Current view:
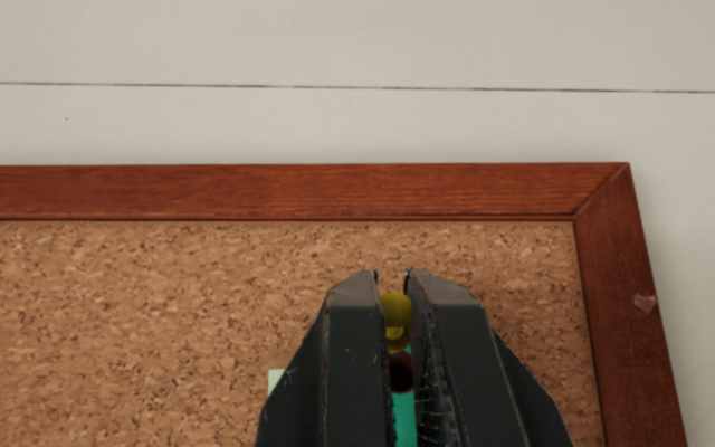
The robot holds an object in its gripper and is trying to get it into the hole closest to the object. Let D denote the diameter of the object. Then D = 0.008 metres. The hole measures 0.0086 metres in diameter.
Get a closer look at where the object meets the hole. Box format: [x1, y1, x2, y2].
[300, 280, 450, 430]
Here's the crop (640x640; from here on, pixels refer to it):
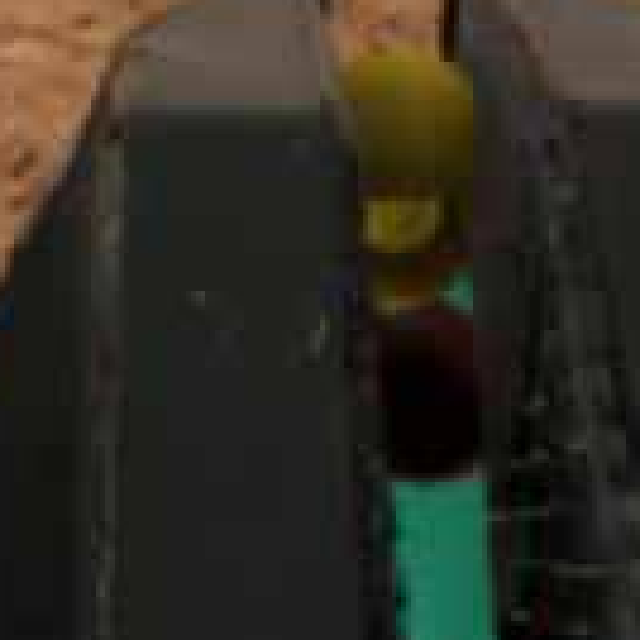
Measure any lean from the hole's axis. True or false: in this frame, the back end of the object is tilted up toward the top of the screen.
True
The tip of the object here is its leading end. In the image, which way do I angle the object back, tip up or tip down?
Tip up
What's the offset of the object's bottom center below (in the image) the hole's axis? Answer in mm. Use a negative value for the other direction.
-2.9
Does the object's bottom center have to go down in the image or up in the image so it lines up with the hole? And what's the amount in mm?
down, 2.9 mm
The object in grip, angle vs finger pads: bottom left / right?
right
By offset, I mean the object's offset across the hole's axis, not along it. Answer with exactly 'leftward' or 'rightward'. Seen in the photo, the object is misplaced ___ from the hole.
leftward
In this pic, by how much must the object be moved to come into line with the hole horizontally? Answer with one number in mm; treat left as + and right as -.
-1.5 mm
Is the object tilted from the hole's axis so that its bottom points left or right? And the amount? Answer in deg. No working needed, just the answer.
left, 1°
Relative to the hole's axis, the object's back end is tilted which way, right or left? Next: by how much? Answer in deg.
right, 1°
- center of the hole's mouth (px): (421, 390)
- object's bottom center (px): (392, 316)
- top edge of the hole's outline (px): (418, 307)
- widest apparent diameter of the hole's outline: 170 px
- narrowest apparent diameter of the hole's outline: 163 px
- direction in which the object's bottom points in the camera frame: [0.04, 0.56, 0.83]
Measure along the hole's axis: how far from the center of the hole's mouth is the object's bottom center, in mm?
Hard to tell from nearly end-on: about 3 to 16 mm. A look from the side would settle it.
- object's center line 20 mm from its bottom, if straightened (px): (396, 228)
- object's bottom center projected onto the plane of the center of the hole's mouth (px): (391, 334)
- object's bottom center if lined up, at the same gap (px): (423, 374)
